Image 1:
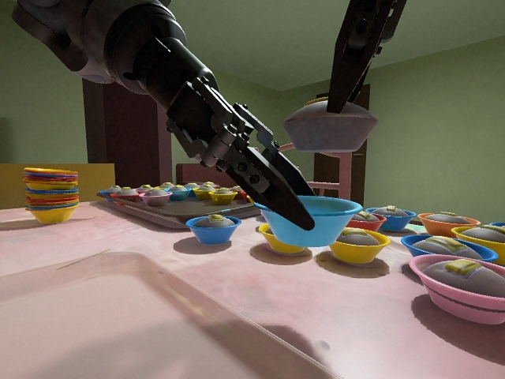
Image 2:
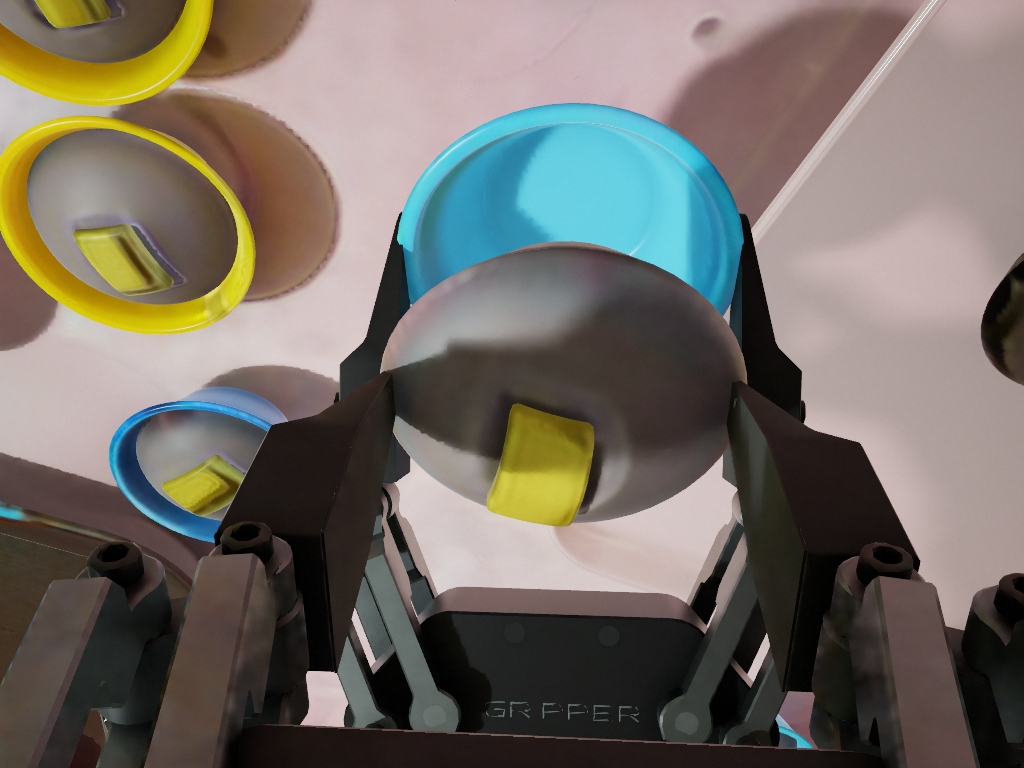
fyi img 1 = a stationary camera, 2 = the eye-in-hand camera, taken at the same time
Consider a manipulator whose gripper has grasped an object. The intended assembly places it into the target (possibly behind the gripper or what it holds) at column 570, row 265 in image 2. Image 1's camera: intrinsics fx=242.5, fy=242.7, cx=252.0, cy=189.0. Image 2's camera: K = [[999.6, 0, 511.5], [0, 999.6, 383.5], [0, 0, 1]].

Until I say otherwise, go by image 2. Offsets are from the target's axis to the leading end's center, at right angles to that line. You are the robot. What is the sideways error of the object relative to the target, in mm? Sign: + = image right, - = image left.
-0.7 mm

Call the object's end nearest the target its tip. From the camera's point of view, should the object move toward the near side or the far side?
Toward the far side.

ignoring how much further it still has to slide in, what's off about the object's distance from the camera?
it's too close

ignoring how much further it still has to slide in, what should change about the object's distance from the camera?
make it farther
